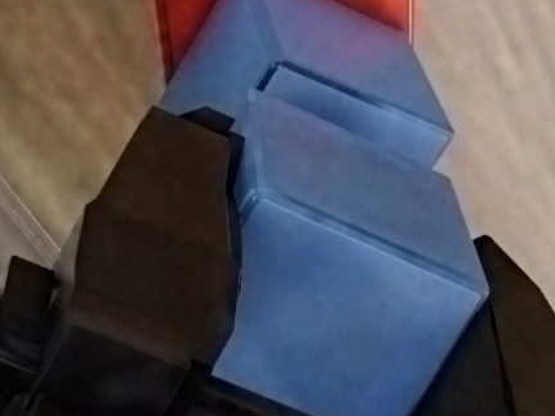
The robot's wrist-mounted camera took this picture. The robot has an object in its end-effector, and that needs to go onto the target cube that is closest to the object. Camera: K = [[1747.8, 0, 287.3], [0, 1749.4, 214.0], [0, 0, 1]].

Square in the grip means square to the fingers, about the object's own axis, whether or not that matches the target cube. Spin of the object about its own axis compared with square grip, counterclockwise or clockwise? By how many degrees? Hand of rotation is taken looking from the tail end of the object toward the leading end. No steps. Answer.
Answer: 0°
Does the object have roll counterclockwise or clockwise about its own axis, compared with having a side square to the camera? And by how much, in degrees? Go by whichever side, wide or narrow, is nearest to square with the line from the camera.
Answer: 35° clockwise
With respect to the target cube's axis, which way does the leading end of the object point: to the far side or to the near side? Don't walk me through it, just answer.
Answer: Far side
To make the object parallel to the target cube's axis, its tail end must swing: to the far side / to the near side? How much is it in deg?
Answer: 9° to the far side
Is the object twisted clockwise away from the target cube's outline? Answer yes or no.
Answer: No
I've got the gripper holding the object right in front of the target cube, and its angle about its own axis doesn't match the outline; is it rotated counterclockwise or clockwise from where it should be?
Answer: It's rotated 2° counterclockwise from where it should be.
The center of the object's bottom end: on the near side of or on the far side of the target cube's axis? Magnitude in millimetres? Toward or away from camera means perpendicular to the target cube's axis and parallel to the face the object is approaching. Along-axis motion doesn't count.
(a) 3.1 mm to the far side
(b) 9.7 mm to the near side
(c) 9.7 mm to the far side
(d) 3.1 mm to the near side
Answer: d
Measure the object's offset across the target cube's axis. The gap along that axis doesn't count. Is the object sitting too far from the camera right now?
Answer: No
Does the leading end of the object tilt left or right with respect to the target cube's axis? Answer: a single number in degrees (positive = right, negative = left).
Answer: +4
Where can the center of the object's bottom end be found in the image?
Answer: [294, 229]
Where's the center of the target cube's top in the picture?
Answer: [311, 186]
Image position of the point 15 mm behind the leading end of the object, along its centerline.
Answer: [303, 286]
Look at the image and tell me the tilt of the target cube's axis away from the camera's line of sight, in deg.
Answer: 34
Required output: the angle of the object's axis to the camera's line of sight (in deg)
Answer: 26
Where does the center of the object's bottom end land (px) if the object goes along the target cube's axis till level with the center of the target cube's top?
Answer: [278, 176]
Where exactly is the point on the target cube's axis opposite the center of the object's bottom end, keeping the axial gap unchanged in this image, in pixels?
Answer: [329, 240]
